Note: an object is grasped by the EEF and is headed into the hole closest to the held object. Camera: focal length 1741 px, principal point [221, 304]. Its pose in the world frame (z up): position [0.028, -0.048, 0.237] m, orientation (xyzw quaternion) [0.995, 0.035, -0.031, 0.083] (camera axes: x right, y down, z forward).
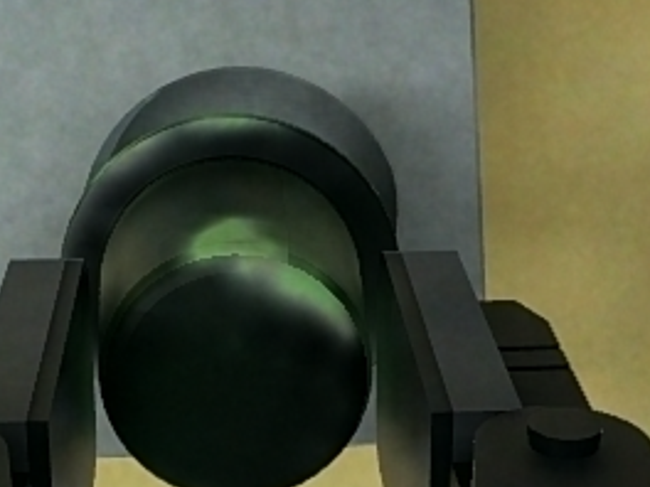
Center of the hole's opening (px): [240, 228]
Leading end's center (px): [229, 278]
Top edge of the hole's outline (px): [240, 66]
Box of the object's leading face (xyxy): [60, 113, 398, 434]
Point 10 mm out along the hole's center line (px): [235, 239]
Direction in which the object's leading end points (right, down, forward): [-0.01, -0.32, 0.95]
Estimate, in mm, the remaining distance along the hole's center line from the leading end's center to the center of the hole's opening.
Unclear from nearly end-on: about 11 to 31 mm. A side view would settle it.
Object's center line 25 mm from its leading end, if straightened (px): [211, 320]
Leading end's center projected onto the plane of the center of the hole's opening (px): [242, 249]
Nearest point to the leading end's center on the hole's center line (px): [227, 255]
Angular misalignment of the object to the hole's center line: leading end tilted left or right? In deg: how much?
Left, 5 deg
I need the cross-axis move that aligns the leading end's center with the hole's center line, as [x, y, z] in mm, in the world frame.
[-0.4, 2.4, 0.0]
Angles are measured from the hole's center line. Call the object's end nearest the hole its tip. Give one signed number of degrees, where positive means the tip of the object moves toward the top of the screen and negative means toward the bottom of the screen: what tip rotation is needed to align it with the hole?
-10
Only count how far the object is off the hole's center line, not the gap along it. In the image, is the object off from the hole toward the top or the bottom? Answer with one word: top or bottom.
bottom
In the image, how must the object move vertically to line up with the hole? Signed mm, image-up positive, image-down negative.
+2.4 mm
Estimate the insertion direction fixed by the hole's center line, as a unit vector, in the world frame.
[0.00, 0.00, -1.00]
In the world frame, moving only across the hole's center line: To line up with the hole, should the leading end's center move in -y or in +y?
+y
